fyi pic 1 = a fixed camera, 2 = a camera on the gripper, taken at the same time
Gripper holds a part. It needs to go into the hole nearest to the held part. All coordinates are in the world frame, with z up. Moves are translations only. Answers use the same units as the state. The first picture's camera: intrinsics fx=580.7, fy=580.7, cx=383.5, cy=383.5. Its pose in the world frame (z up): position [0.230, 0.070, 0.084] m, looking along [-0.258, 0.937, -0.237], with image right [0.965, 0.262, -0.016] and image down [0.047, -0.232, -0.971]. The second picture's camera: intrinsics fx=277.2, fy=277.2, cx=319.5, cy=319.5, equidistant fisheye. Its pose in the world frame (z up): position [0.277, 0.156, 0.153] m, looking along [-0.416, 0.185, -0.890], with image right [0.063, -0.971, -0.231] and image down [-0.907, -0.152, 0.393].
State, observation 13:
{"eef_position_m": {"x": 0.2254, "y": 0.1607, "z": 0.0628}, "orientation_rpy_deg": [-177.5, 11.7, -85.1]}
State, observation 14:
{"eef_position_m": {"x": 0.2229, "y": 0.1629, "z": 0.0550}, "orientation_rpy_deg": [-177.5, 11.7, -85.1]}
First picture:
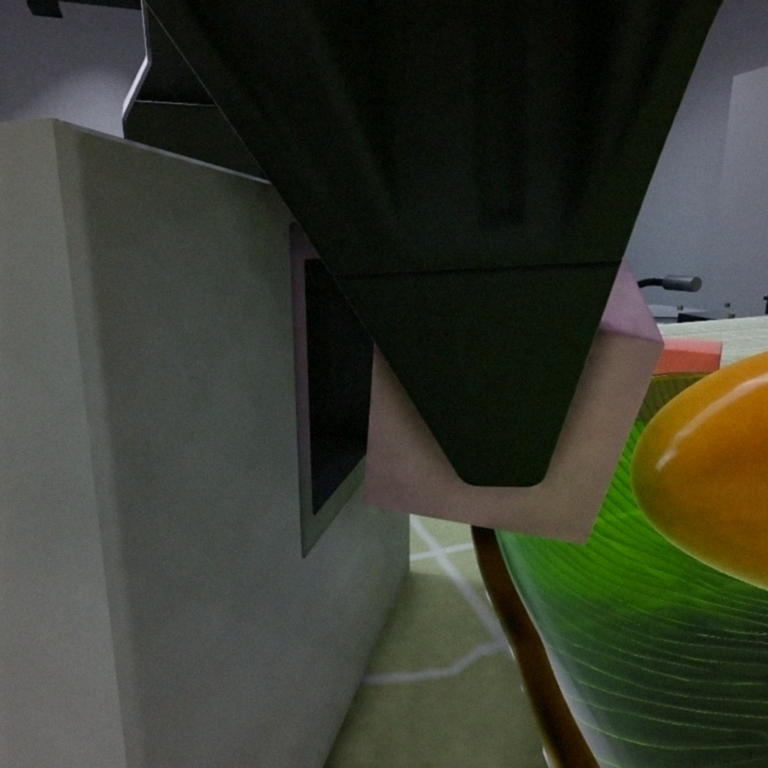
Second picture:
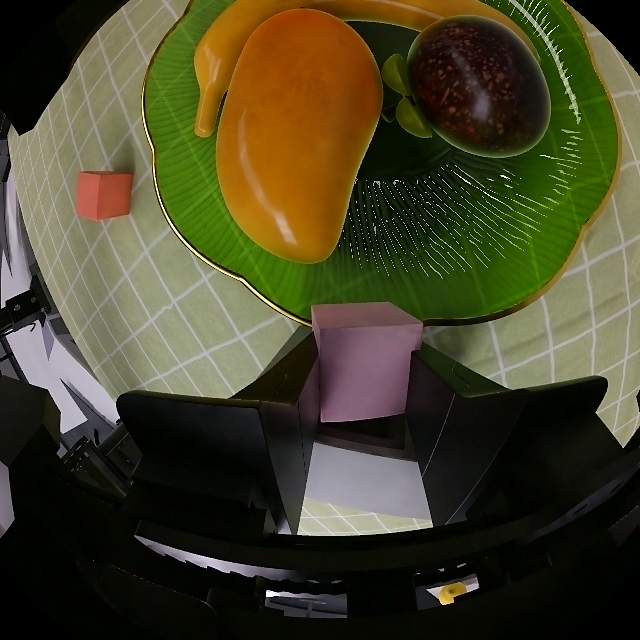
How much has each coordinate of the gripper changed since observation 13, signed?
{"x": -0.0025, "y": 0.0022, "z": -0.0078}
